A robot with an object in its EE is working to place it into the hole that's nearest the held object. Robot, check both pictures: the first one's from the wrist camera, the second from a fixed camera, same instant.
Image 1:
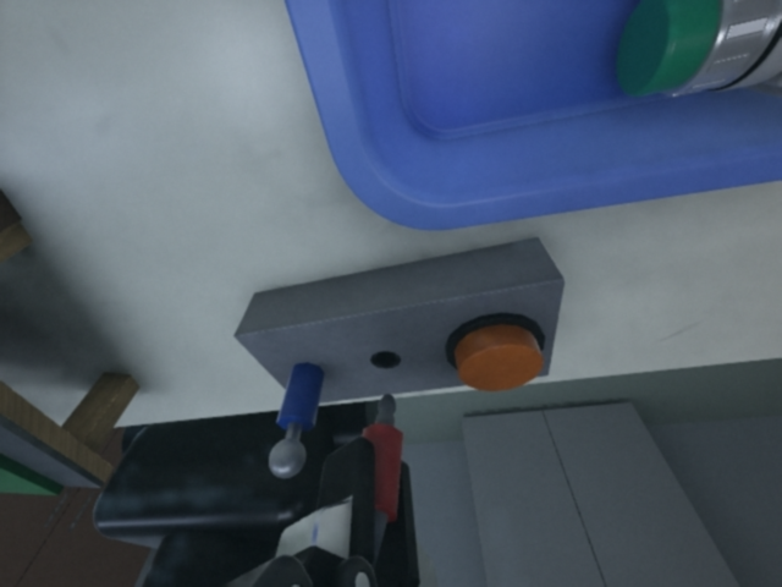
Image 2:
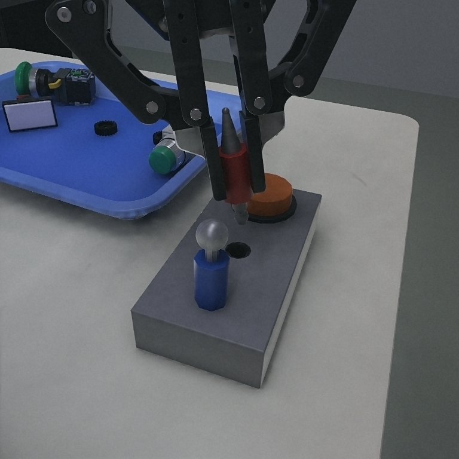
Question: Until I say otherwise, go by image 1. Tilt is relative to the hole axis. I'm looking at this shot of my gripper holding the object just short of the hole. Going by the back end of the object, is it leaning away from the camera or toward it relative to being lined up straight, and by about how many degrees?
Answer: Toward the camera, 8°

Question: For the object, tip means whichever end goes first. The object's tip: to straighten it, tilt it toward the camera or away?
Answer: Toward, by 8°.

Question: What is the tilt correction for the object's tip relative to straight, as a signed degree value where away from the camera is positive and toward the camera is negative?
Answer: -8°

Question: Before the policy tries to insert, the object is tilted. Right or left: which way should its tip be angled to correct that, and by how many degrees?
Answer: Left, 6 degrees

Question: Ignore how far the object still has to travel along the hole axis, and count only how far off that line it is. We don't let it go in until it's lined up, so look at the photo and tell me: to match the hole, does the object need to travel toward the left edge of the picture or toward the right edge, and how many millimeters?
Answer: Toward the left edge, 1.7 mm
